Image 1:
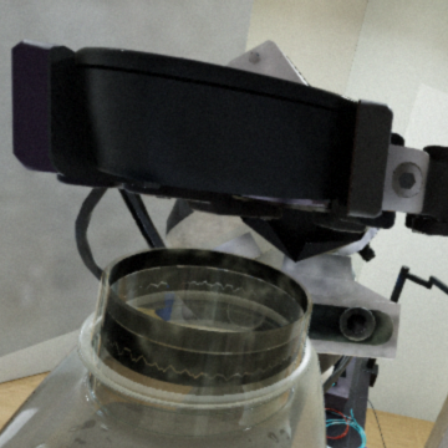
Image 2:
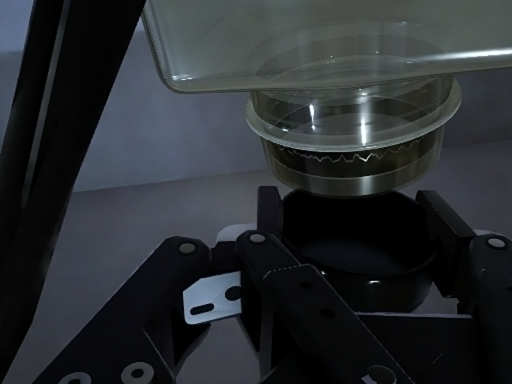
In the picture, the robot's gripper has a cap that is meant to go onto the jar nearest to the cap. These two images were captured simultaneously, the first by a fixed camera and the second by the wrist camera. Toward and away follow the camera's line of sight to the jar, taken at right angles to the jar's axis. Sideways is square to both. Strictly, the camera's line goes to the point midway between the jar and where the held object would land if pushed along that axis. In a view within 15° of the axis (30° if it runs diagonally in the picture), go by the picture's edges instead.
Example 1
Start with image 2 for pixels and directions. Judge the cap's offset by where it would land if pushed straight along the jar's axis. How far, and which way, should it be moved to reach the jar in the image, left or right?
0.9 mm left

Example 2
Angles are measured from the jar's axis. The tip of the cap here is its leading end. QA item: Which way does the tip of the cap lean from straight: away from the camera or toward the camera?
The tip leans 4.6° away from the camera.

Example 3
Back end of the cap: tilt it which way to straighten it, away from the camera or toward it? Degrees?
Away from the camera, 4.6°

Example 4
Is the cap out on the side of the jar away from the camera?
Yes

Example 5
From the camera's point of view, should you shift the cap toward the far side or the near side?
The near side

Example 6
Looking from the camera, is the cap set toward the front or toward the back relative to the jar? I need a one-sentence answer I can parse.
It is set toward the back.

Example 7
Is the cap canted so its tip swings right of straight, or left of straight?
Right
